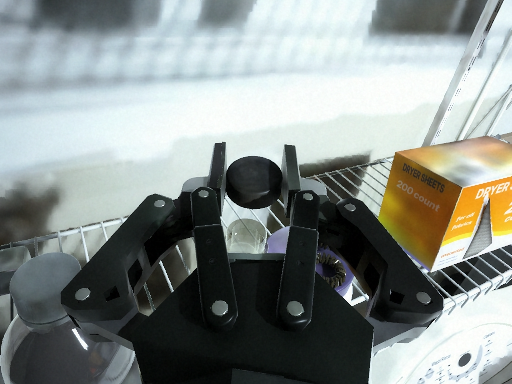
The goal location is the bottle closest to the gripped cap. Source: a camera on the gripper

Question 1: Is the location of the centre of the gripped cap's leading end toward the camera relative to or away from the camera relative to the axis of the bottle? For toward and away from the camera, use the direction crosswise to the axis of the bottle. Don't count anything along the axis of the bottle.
Toward
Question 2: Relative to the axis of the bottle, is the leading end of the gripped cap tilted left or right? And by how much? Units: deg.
Right, 4°
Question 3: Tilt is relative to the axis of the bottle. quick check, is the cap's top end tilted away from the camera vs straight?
no
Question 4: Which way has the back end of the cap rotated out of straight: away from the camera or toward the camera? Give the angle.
Toward the camera, 10°
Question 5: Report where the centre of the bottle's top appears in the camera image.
(247, 230)
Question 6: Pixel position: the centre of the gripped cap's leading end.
(253, 188)
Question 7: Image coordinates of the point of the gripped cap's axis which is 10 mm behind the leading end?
(254, 175)
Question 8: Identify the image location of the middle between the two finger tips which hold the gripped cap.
(254, 156)
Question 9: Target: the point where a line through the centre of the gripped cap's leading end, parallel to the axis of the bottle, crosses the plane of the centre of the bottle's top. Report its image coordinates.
(247, 232)
